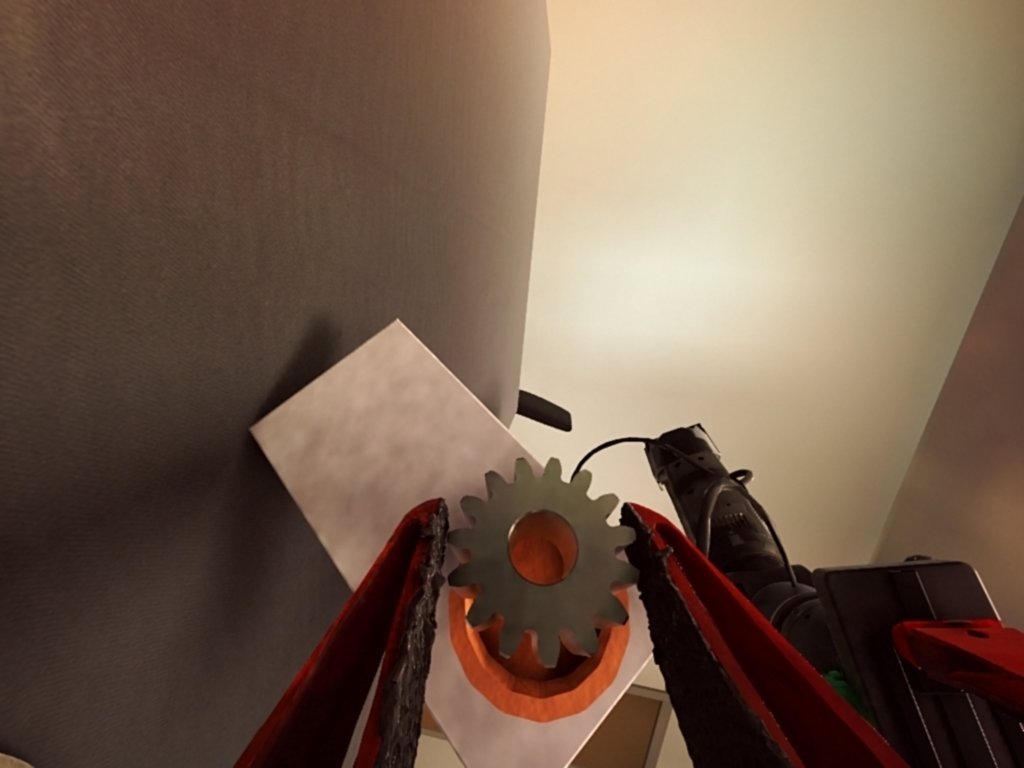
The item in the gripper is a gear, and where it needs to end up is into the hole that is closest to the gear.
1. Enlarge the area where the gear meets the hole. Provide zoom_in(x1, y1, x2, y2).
zoom_in(360, 298, 830, 768)
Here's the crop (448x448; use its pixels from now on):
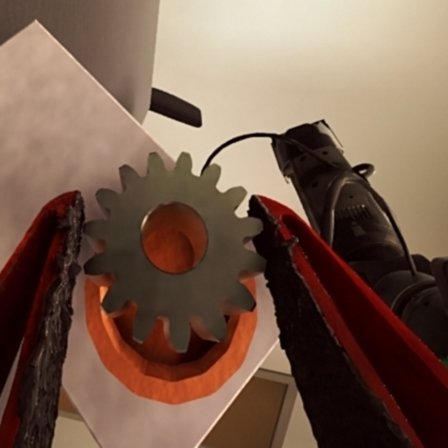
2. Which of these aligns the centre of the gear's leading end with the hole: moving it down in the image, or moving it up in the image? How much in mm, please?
down, 11 mm
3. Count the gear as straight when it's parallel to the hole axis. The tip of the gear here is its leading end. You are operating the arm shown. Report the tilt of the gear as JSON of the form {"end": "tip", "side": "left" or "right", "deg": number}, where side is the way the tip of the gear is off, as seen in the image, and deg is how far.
{"end": "tip", "side": "left", "deg": 4}
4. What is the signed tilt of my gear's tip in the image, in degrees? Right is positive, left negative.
-4°
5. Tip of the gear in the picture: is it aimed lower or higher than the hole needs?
lower
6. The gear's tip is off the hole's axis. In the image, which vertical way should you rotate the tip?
Up
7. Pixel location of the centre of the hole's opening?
(169, 292)
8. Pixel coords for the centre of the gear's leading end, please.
(168, 255)
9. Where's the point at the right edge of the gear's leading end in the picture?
(241, 255)
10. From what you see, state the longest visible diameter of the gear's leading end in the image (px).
164 px
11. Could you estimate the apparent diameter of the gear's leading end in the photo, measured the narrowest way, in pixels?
146 px
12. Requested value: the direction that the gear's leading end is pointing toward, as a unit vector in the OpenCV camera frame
[0.00, 0.57, 0.82]
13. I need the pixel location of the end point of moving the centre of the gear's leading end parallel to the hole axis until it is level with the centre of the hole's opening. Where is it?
(168, 254)
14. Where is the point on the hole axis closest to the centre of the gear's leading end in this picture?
(169, 299)
